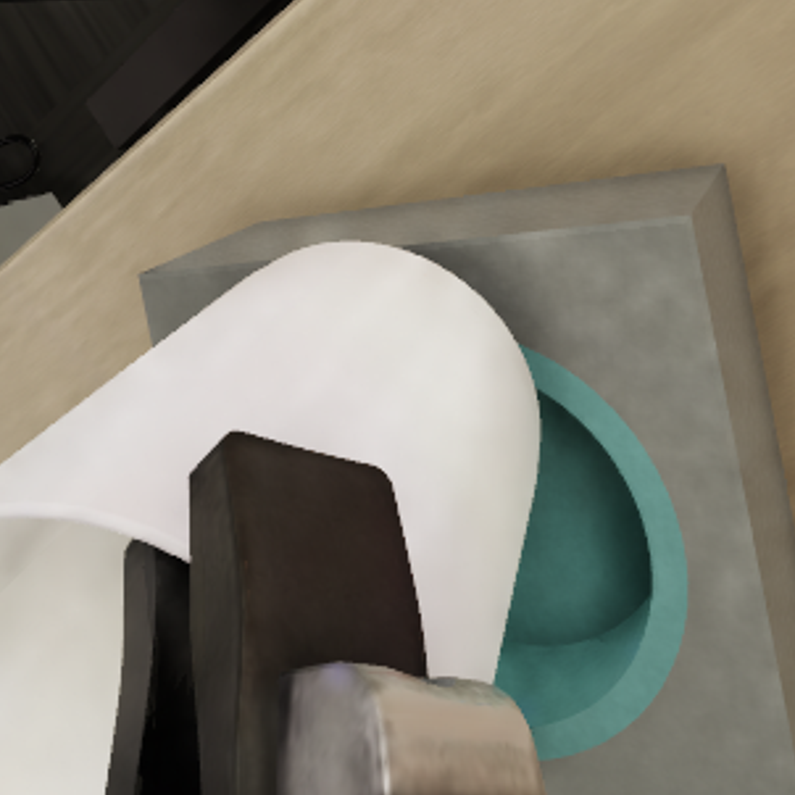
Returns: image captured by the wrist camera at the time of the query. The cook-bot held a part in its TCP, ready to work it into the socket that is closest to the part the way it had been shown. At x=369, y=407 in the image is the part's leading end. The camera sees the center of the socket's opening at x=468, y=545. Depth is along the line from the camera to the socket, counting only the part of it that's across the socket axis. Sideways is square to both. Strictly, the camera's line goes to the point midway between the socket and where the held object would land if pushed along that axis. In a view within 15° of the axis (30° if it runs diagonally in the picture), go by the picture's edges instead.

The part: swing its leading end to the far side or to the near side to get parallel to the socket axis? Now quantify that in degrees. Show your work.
If it were straight, the part would be seen about 35° from end-on
It's seen about 36° from end-on
Its back end leans 36 - 35 = 1° to the far side, so its leading end points to the near side
Answer: far side, 1°
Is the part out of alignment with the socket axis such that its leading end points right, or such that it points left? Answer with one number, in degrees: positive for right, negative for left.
-10
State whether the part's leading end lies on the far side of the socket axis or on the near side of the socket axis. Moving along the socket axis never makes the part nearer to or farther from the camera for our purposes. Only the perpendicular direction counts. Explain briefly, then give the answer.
Leading end at x=369, y=407, socket at x=468, y=545
Gap along the axis ≈ 6.9 mm
Pushed straight in, it lands at x=385, y=393
Its miss has a component of 49.8 px to the near side
Scale that way ≈ 4.55 px/mm
Offset = 49.8 / 4.55 = 10.9 mm
Answer: near side
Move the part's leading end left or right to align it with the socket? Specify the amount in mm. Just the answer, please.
right, 29.3 mm
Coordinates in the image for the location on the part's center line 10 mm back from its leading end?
x=350, y=438
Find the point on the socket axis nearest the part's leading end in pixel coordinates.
x=454, y=565
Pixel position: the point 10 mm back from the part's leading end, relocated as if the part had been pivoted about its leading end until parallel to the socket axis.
x=343, y=431
